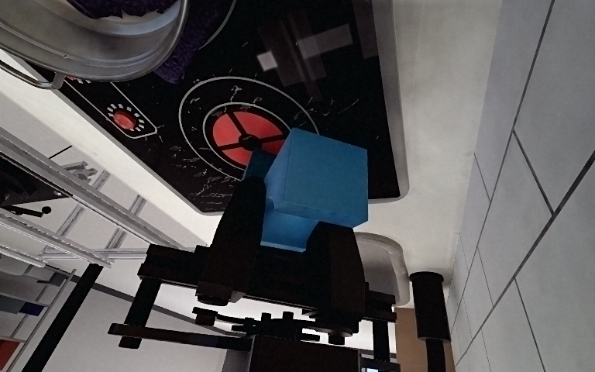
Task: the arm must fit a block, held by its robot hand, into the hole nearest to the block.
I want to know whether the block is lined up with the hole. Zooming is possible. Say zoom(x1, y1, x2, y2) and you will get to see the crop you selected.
zoom(140, 90, 360, 310)
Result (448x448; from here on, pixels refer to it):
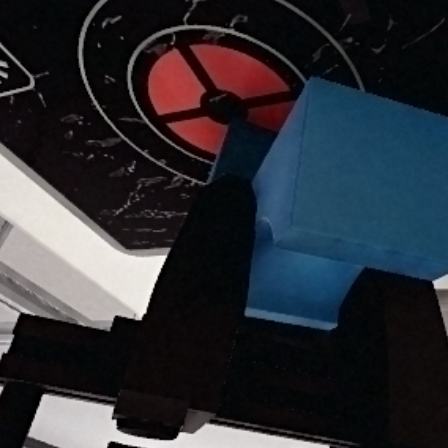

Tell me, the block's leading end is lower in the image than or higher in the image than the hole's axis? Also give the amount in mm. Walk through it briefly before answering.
Leading end at [282, 268], hole at [277, 274]
Gap along the axis ≈ 7.4 mm
Pushed straight in, it lands at [273, 279]
Its miss has a component of 6.1 px toward the bottom of the picture
Scale that way ≈ 3.4 px/mm
Offset = 6.1 / 3.4 = 1.8 mm
So: 1.8 mm lower

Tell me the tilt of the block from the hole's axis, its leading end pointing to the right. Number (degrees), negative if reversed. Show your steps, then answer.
Leading end at [282, 268]
50 mm back along its center line: [357, 196]
If it were straight, that would be at [363, 161]
The difference has a component of 6.6 px to the left
At about 5.1 px/mm, that's 6.6 / 5.1 = 1.3 mm
Its rear end leans asin(1.3 / 50) = 1° that way, so its leading end points to the right
So: 1

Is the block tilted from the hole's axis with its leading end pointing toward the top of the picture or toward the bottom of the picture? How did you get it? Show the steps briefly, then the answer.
Leading end at [282, 268]
50 mm back along its center line: [357, 196]
If it were straight, that would be at [363, 161]
The difference has a component of 34.1 px toward the bottom of the picture
At about 4.5 px/mm, that's 34.1 / 4.5 = 7.6 mm
Its rear end leans asin(7.6 / 50) = 9° that way, so its leading end points toward the top of the picture
So: up

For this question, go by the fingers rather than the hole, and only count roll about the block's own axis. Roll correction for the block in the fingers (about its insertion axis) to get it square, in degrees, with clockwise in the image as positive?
3°

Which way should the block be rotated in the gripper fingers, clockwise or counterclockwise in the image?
Clockwise

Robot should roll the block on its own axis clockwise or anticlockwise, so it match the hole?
clockwise

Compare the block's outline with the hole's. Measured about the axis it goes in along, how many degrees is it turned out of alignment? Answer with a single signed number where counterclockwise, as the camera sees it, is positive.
+5 degrees
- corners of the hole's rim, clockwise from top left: [231, 205], [342, 240], [328, 348], [200, 314]
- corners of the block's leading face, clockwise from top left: [236, 208], [338, 231], [329, 331], [217, 311]
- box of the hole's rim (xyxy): [200, 205, 342, 348]
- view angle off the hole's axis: 29 degrees
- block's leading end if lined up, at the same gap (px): [286, 263]
